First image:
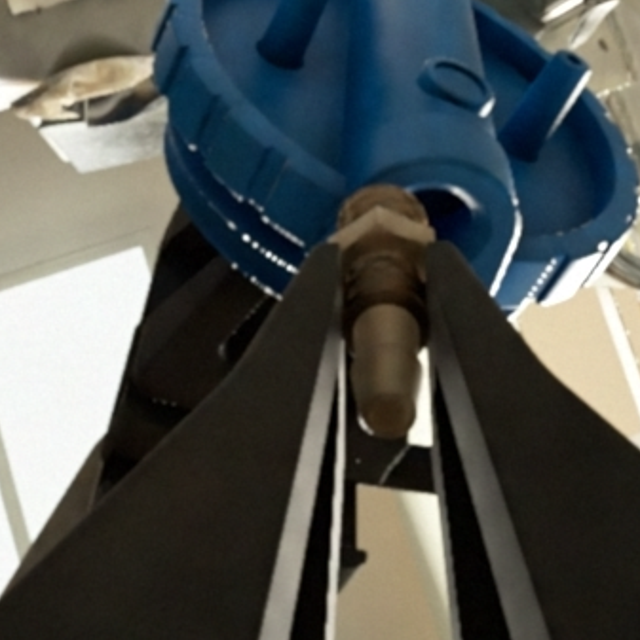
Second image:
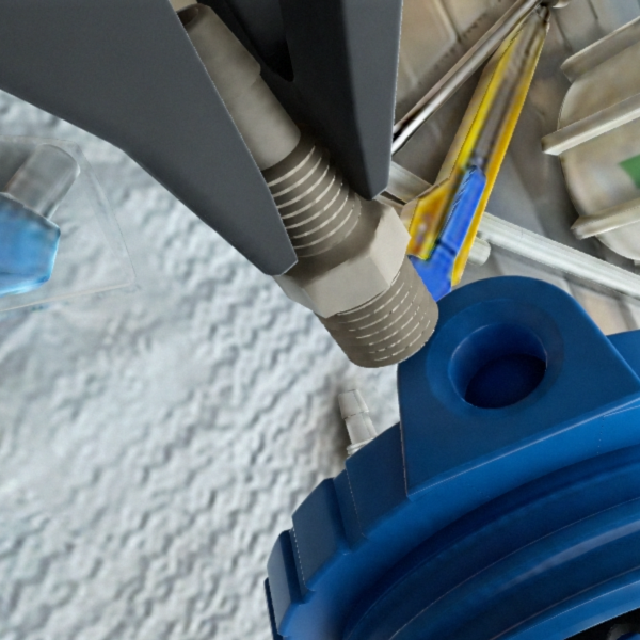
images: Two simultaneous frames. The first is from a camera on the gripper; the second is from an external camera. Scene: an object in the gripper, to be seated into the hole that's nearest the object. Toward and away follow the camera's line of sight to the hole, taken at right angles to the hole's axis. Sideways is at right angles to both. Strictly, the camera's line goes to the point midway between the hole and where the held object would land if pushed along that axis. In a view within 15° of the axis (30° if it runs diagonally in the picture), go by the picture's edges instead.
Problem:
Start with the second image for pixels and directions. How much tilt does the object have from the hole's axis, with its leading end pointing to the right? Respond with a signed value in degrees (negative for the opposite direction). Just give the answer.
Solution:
4
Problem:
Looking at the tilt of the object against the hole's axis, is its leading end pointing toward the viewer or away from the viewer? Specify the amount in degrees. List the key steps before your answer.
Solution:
If it were straight, the object would be seen about 39° from end-on
It's seen about 53° from end-on
Its back end leans 53 - 39 = 14° away from the viewer, so its leading end points toward the viewer
Answer: 14 deg toward
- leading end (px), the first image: x=381, y=223
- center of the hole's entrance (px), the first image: x=431, y=229
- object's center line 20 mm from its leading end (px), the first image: x=384, y=292
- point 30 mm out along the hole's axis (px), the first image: x=442, y=376
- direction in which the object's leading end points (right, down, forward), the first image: [0.03, -0.31, 0.95]
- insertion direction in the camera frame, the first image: [0.04, -0.53, 0.85]
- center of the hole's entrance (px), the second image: x=494, y=357
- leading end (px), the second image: x=393, y=332
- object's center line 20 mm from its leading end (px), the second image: x=313, y=214
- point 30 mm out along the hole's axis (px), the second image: x=427, y=210
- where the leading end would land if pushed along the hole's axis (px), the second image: x=413, y=364
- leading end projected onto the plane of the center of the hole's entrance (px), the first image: x=381, y=189
